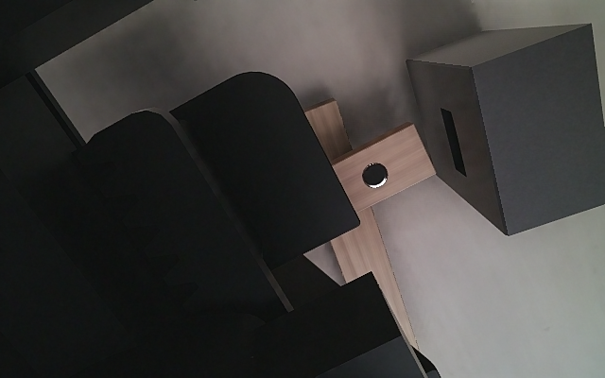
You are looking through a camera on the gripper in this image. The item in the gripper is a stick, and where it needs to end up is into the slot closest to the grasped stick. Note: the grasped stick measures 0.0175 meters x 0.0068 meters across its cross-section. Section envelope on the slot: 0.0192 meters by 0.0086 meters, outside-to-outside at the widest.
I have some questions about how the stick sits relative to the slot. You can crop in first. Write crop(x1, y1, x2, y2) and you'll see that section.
crop(350, 30, 530, 210)
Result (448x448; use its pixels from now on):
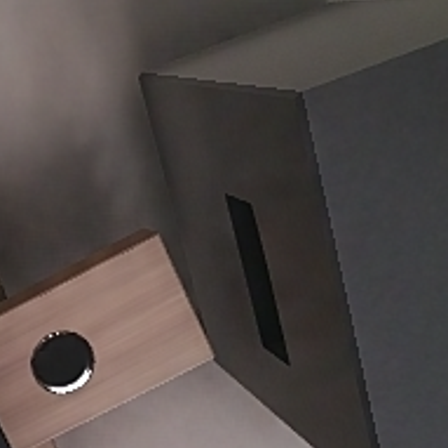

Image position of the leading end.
(180, 291)

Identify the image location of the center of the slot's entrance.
(257, 279)

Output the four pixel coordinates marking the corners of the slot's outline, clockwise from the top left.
(224, 193), (252, 204), (291, 368), (262, 346)

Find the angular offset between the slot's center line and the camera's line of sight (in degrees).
74.0°

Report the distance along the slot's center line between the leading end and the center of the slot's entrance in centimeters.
0.56 cm

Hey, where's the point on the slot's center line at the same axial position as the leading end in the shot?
(209, 296)

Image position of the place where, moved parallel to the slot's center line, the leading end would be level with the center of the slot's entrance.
(224, 275)

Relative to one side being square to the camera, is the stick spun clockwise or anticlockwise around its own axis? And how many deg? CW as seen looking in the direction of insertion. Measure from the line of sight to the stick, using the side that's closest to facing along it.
Clockwise, 15.7°

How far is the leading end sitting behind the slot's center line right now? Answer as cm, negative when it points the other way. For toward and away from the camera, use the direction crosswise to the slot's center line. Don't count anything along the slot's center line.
1.29

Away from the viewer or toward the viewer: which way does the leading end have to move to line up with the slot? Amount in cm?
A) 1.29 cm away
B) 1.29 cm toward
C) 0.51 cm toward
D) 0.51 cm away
B

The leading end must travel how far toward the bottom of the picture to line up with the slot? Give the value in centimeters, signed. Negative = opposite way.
0.18

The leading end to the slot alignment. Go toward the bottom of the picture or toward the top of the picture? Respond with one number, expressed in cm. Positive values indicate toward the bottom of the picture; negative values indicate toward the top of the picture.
0.18

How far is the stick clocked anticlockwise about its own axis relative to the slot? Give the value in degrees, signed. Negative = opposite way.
4.3

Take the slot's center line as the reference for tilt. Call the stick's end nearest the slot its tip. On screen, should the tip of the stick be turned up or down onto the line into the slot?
down

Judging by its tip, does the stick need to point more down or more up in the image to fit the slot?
down

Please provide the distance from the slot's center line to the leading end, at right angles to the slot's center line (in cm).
1.30 cm
